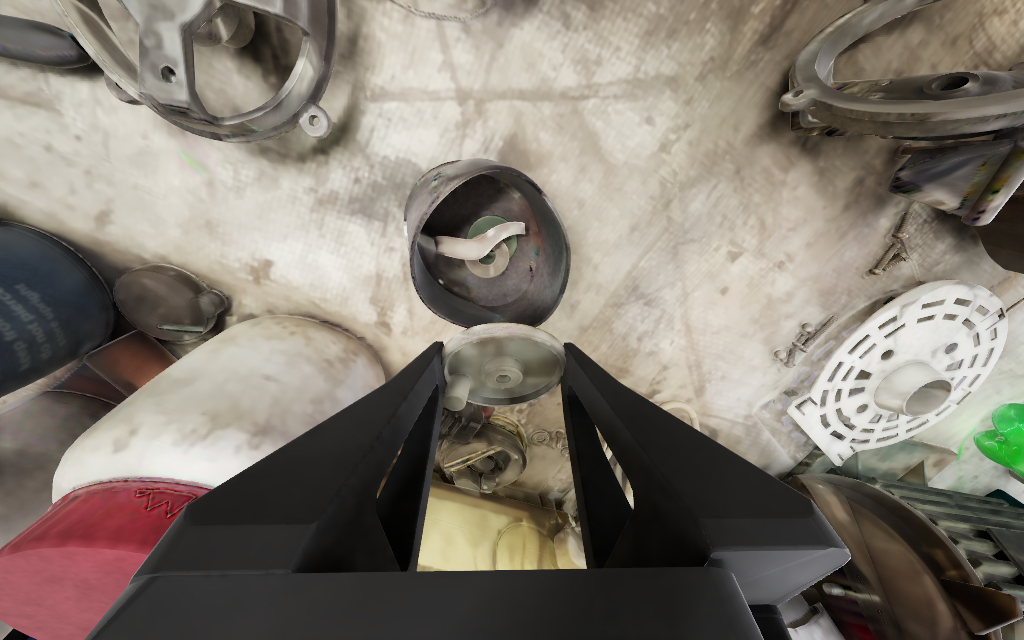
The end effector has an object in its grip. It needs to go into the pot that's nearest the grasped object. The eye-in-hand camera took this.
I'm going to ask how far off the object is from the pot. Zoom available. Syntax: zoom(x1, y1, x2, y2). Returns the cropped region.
zoom(240, 60, 650, 470)
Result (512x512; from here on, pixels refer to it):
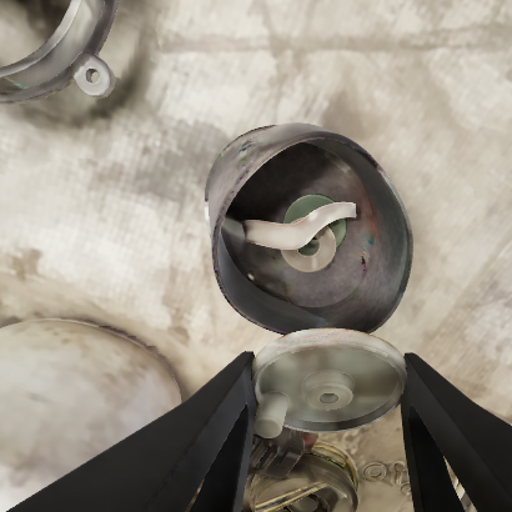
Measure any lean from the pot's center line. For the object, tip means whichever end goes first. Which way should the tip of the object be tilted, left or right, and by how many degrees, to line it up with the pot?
Left, 2.6 degrees
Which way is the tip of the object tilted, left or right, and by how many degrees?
Right, 2.6 degrees
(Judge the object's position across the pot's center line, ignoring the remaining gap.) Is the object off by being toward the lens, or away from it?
Away from the lens, 23.8 mm.
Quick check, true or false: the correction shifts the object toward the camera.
True
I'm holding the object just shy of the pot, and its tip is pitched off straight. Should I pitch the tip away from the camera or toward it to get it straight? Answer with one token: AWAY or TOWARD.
AWAY
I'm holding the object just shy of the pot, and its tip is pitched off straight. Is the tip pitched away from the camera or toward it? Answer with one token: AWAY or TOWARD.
TOWARD
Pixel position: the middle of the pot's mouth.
(319, 253)
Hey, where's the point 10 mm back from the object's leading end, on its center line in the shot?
(329, 406)
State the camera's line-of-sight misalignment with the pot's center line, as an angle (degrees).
18.0
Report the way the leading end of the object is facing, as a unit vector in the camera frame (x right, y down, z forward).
[-0.04, -0.72, 0.69]
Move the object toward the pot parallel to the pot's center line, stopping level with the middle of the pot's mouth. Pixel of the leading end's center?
(323, 314)
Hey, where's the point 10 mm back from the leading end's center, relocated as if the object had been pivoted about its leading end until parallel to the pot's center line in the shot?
(330, 398)
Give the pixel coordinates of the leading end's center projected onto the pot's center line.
(323, 301)
